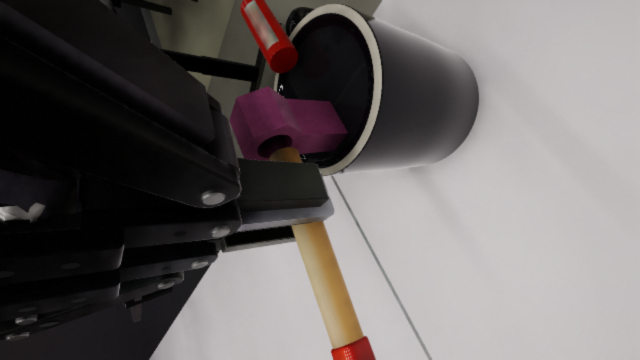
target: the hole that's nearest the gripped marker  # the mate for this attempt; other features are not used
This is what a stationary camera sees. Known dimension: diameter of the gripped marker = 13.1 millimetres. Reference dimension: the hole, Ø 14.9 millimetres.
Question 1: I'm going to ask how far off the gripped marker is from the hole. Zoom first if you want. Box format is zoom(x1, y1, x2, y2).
zoom(180, 70, 370, 260)
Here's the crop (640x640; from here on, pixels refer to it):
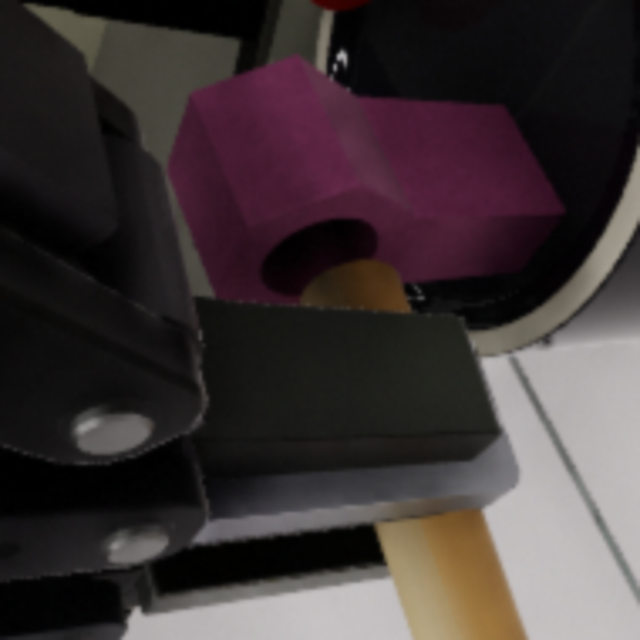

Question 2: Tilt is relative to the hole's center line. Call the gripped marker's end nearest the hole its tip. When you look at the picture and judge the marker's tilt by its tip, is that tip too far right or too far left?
The tip is too far right.

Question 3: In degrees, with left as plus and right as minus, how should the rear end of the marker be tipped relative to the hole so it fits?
-5°

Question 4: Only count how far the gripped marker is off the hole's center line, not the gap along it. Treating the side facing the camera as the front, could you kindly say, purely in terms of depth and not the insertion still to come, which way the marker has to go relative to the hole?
Toward the front

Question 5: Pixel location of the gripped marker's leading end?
[350, 291]

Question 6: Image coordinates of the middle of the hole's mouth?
[320, 258]

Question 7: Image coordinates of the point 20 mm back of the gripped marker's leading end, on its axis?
[397, 427]

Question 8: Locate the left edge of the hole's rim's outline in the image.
[262, 283]

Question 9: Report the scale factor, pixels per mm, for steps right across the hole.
8.4

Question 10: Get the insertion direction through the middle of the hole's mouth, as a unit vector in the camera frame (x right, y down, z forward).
[-0.41, -0.83, 0.37]

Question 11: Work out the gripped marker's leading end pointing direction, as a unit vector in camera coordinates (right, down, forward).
[-0.33, -0.84, 0.42]

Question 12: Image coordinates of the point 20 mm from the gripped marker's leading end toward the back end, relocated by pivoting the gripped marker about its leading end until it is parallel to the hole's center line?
[410, 425]

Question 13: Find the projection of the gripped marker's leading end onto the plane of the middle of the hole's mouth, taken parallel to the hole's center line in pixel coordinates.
[347, 285]
